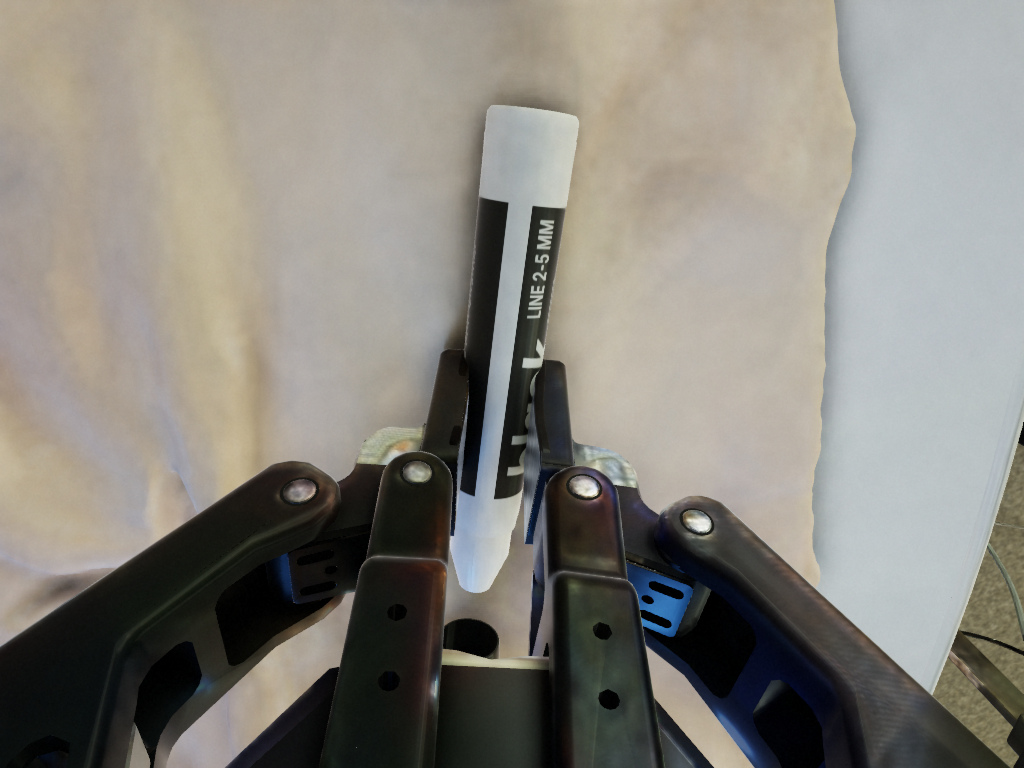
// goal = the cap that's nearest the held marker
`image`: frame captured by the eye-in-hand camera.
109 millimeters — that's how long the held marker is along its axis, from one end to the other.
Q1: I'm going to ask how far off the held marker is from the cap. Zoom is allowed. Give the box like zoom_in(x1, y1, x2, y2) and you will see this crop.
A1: zoom_in(270, 360, 650, 740)
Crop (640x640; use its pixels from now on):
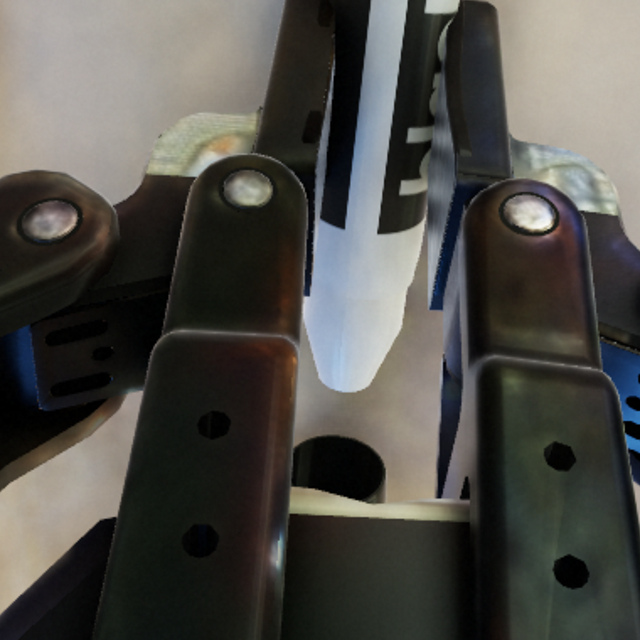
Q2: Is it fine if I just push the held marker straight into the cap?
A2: Not yet. Shift the held marker 1.5 mm toward the camera. Then guide it straight in.
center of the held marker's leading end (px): [345, 374]
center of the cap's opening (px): [335, 469]
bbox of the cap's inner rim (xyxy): [286, 436, 383, 504]
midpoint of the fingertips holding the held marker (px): [384, 46]
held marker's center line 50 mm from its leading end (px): [384, 60]
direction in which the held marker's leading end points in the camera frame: [-0.12, 0.94, 0.33]
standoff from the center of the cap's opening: 15.9 mm
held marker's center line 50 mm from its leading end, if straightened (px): [381, 58]
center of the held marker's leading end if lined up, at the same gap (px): [345, 381]
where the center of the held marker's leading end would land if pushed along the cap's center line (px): [335, 462]
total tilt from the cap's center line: 1°
